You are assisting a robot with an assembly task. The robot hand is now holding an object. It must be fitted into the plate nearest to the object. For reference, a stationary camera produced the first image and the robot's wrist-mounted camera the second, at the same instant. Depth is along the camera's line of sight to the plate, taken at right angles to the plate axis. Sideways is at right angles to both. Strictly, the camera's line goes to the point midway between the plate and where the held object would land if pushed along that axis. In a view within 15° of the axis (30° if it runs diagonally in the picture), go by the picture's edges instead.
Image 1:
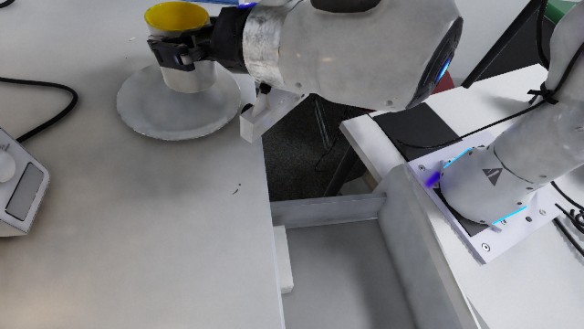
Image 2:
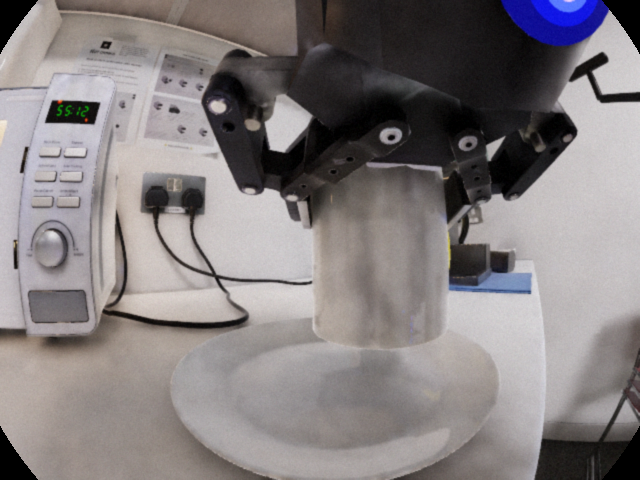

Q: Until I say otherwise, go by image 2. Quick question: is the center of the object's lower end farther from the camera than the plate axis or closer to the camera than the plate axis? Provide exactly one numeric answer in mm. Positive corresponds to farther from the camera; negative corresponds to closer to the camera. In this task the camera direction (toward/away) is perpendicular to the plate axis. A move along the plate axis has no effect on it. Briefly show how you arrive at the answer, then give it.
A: Image 2: lower end at [380, 327], plate at [335, 357]
Image 1: lower end at [191, 77], plate at [182, 94]
Let g be the gap along the axis, d the offset away from image 2's camera, and s the offset to the right in image 2
s ≈ 27.0 mm
In image 2 it looks 17.2 mm out along the axis: 0.91 g + 0.42 d - 0.04 s = 17.2
In image 1 it looks 20.7 mm across the axis (right is positive): -0.43 d + 0.9 s = 20.7
Solving: g = 16.2 mm, d = 8.4 mm
Final answer: 8.4

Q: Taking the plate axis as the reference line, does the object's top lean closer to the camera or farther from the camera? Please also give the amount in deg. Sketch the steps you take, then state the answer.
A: If it were straight, the object would be seen about 72° from end-on
It's seen about 74° from end-on
Its top leans 74 - 72 = 2° farther from the camera, so its lower end points closer to the camera
Final answer: farther, 2°
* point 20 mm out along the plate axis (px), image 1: [179, 84]
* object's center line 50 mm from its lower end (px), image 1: [184, 47]
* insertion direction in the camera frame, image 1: [-0.14, 0.56, 0.82]
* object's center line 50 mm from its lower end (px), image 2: [380, 245]
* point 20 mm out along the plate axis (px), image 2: [334, 326]
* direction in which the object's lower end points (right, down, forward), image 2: [0.02, 1.00, -0.07]
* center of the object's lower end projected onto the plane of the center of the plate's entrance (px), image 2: [379, 351]
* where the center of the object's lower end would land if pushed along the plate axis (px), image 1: [193, 85]

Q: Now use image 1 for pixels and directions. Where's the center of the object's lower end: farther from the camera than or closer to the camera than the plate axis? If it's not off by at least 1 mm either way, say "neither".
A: farther

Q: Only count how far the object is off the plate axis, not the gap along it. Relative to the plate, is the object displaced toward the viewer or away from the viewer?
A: Away from the viewer
